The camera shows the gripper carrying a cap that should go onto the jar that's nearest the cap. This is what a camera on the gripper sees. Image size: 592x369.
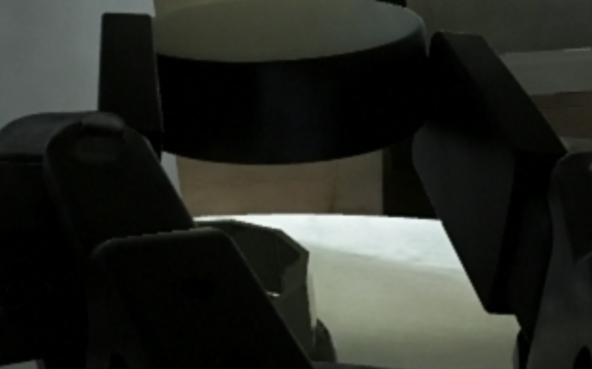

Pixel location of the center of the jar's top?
[186, 270]
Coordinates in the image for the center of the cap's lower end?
[277, 117]
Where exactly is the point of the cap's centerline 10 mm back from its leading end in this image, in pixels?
[273, 53]
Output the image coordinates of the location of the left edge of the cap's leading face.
[130, 127]
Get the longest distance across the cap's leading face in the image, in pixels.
298
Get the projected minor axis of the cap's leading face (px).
89
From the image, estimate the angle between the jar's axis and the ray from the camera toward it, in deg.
65
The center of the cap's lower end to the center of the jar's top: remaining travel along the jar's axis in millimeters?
23.3 mm
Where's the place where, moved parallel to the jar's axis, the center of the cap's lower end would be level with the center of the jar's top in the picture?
[294, 261]
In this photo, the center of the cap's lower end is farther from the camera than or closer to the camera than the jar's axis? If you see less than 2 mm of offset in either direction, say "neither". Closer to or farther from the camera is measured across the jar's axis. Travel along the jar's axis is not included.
neither
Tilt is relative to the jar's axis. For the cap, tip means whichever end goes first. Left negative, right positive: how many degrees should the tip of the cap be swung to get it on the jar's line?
3°
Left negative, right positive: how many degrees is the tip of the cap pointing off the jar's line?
-3°
